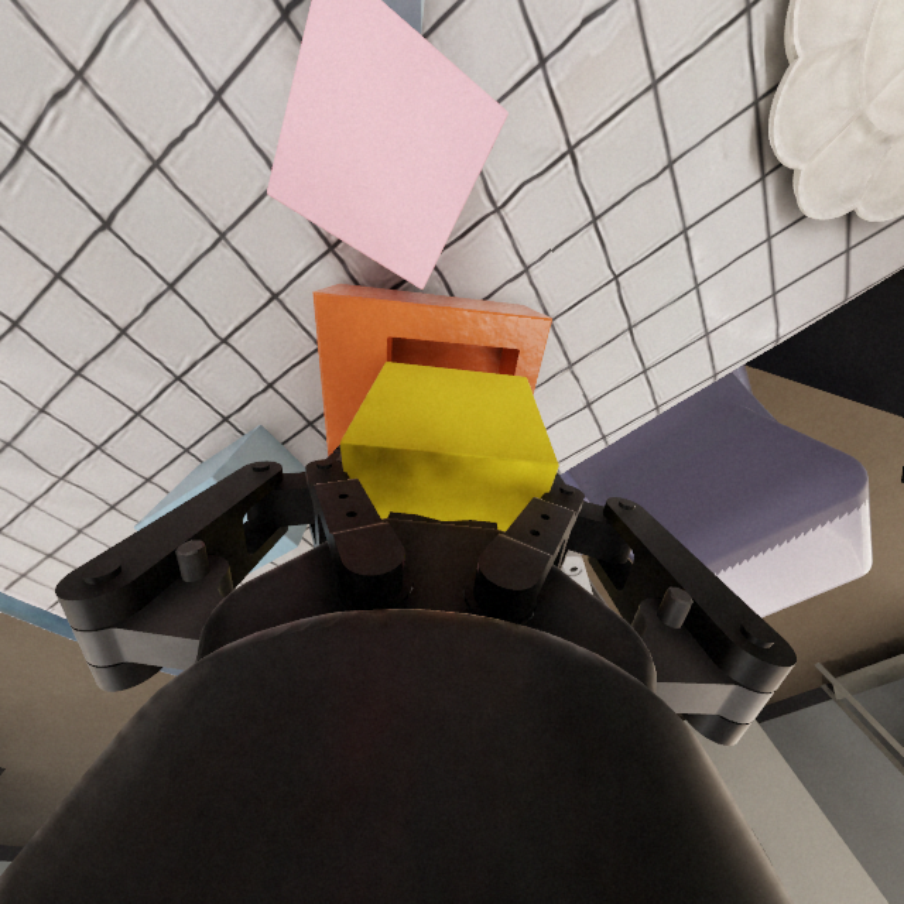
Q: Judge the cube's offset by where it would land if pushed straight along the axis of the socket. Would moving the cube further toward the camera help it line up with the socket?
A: Yes

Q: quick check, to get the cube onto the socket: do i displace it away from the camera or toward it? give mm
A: toward the camera, 7 mm

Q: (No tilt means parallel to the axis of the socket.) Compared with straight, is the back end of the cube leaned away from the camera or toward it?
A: Away from the camera

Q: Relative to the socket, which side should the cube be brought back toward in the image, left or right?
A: Right

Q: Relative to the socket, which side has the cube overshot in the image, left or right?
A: Left

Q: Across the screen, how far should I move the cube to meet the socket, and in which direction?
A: 1 mm to the right

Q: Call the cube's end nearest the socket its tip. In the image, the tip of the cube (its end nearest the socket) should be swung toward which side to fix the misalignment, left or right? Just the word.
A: left

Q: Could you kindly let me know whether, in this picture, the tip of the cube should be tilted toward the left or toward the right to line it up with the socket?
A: The tip should be tilted toward the left.

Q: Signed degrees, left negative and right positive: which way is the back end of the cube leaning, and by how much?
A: -8°
